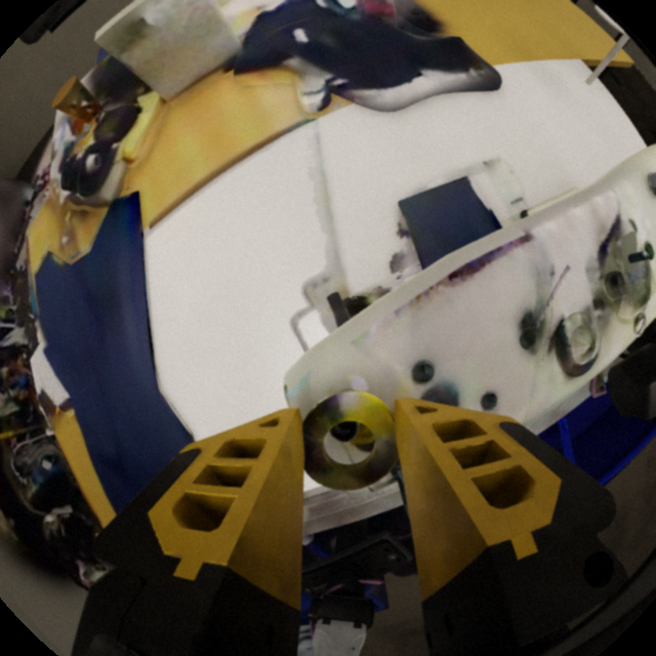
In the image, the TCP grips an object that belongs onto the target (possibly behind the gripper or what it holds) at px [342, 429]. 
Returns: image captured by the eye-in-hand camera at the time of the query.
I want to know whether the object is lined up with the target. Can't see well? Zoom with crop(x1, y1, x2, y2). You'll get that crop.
crop(290, 340, 450, 500)
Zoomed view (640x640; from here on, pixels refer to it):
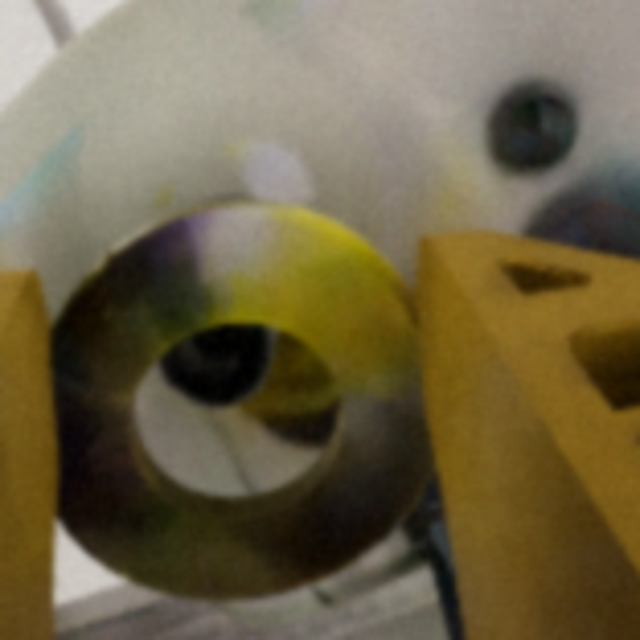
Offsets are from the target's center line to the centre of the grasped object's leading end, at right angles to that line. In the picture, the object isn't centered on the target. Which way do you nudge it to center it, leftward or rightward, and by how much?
Leftward, 3 mm
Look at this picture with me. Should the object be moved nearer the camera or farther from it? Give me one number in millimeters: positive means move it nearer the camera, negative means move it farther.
+2 mm
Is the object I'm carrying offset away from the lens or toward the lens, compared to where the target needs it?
It's offset away from the lens.
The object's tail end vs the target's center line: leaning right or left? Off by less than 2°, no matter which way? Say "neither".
right
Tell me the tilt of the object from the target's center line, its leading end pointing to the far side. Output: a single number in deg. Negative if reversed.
4
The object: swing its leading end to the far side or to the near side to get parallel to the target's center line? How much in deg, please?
near side, 4°
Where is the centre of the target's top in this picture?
(211, 355)
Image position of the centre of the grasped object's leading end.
(232, 402)
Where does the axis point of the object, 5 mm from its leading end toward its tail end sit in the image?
(233, 422)
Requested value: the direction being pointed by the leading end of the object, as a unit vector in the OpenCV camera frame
[0.05, 0.03, 1.00]
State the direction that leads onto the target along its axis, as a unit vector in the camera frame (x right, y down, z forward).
[0.14, -0.02, 0.99]
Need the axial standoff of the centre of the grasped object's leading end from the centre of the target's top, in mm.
5 mm
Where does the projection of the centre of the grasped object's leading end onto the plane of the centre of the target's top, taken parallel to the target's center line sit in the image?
(236, 379)
